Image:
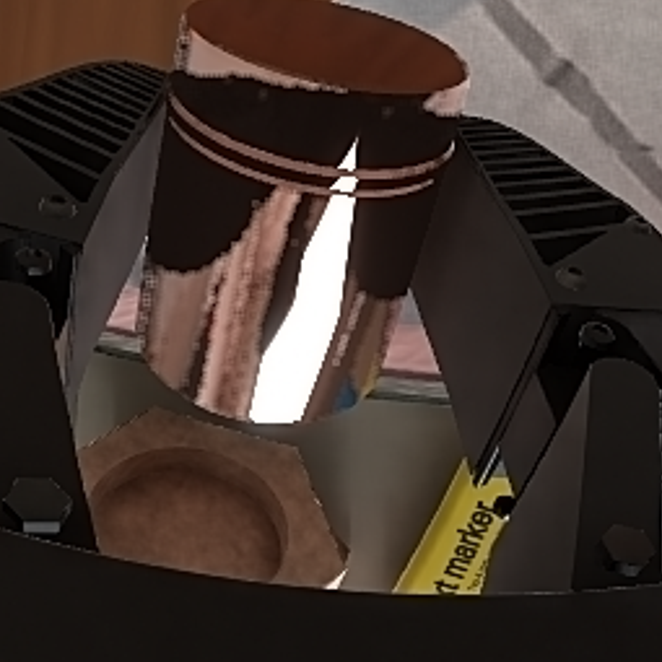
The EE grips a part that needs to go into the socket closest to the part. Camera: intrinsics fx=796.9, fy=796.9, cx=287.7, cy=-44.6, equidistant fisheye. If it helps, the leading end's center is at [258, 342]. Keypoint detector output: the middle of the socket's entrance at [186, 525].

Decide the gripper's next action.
Swing the part's tail end 2° left and 8° toward the camera, pivoting on its leading end. Move the part 8 mm left and 3 mm toward the camera. Then guide it straight in.
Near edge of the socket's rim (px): [169, 611]
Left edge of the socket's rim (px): [85, 504]
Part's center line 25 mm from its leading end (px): [286, 223]
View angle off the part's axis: 52°
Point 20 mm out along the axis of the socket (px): [192, 482]
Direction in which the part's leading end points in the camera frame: [-0.19, 0.96, 0.19]
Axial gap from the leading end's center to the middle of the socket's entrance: 65 mm
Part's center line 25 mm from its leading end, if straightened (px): [279, 235]
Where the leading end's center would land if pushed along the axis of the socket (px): [222, 521]
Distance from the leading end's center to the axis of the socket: 8 mm
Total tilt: 9°
